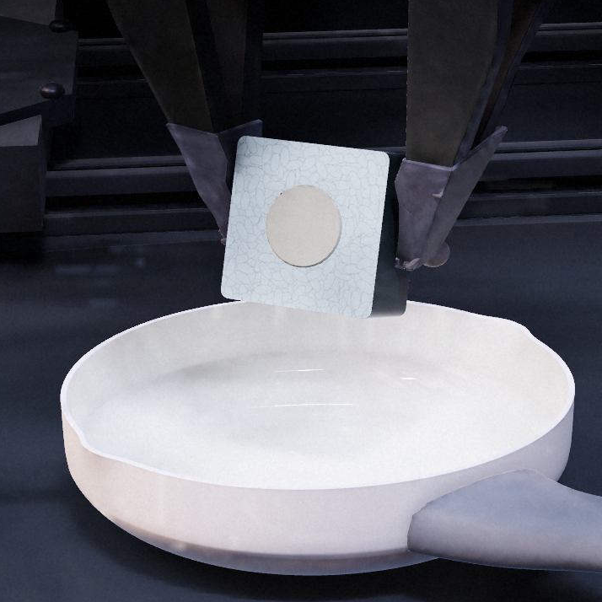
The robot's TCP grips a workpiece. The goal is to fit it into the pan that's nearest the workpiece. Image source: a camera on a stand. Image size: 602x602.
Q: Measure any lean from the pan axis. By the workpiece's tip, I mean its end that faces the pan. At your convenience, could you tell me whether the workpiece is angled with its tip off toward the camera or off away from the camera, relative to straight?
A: Toward

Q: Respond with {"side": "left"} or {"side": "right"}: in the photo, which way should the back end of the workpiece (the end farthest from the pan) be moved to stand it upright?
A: {"side": "left"}

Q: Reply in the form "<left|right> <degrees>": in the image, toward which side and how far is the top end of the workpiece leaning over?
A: right 7

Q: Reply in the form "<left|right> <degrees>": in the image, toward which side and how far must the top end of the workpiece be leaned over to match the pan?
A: left 7
